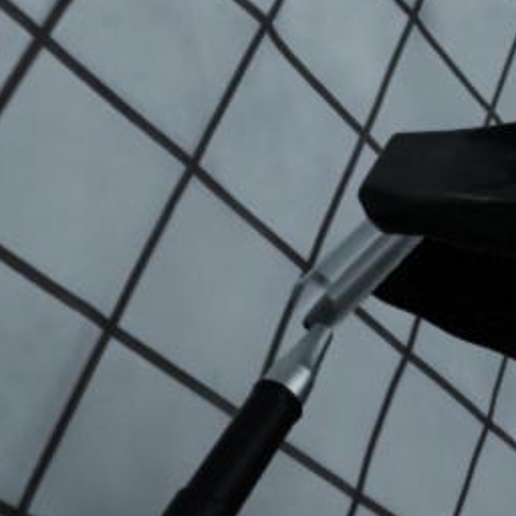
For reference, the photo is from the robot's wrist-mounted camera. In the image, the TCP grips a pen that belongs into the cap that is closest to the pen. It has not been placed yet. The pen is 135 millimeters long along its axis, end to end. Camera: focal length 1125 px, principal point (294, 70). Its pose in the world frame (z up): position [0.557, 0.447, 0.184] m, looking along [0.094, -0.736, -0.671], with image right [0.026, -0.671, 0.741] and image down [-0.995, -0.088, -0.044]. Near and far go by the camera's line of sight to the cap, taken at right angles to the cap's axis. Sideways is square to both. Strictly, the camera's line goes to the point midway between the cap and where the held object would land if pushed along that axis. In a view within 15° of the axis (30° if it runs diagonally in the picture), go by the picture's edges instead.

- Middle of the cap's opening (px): (314, 307)
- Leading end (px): (323, 330)
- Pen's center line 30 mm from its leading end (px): (229, 473)
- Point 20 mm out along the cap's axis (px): (238, 382)
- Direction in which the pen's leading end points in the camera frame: [0.47, -0.52, 0.71]
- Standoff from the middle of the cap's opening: 1.0 mm
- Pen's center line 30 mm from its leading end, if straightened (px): (205, 451)
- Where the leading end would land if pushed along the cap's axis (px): (327, 326)
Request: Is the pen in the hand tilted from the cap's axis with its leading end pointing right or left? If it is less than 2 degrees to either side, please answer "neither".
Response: Left
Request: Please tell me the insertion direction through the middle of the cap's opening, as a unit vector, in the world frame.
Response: [0.51, -0.86, -0.01]
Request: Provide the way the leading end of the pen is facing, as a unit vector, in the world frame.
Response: [0.60, -0.79, -0.10]
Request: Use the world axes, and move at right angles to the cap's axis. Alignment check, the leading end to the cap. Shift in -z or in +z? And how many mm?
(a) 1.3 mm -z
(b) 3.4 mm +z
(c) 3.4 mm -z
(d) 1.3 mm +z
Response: a
